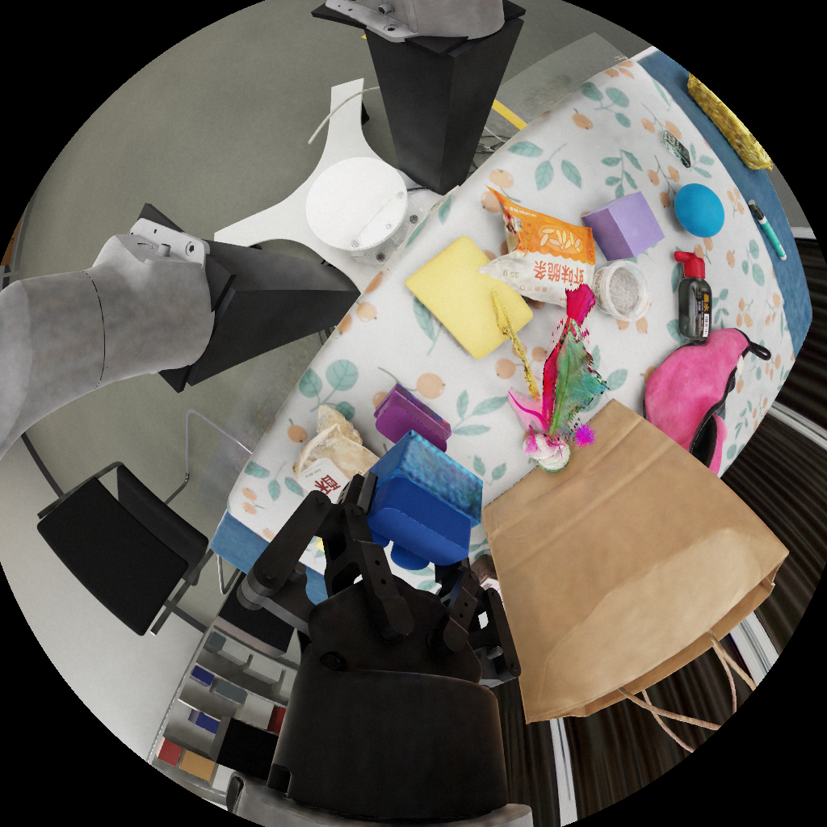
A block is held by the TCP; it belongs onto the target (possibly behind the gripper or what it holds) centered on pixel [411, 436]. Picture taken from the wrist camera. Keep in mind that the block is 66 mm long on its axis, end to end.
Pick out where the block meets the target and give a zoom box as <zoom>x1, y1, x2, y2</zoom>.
<zoom>290, 350, 550, 610</zoom>
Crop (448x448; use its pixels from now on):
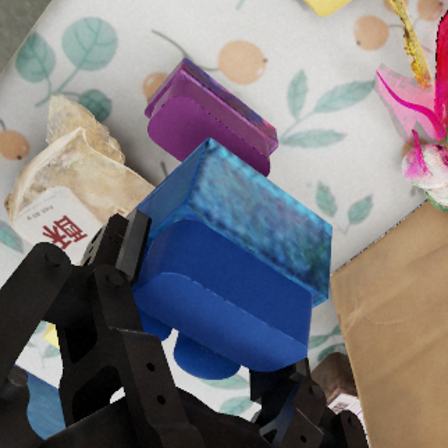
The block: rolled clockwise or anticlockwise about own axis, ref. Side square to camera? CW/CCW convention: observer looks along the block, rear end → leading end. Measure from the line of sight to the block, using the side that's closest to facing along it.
clockwise
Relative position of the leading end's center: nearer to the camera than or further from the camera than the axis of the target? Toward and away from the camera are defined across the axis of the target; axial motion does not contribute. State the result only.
further
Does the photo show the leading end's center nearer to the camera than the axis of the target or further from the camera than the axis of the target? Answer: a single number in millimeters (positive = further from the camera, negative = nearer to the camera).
16.0
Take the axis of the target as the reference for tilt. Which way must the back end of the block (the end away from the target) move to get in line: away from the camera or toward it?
Toward it
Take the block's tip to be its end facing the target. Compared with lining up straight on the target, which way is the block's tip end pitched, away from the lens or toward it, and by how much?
Toward the lens, 12°
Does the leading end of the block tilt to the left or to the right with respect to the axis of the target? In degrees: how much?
8 degrees right
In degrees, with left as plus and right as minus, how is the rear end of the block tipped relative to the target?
+8°
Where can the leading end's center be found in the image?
(224, 223)
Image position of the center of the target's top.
(209, 149)
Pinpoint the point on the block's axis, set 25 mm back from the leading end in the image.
(212, 270)
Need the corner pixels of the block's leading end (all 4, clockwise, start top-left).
(124, 217), (209, 135), (334, 226), (236, 289)
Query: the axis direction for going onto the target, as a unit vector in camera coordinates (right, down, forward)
[0.04, -0.37, 0.93]
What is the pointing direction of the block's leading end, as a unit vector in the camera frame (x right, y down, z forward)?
[0.20, -0.55, 0.81]
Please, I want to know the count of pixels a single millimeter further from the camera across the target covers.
2.0
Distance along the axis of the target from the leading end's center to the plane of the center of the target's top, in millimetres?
34.1 mm
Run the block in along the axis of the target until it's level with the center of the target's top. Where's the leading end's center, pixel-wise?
(226, 181)
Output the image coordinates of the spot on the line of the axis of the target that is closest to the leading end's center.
(205, 188)
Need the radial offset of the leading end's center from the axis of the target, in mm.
18.1
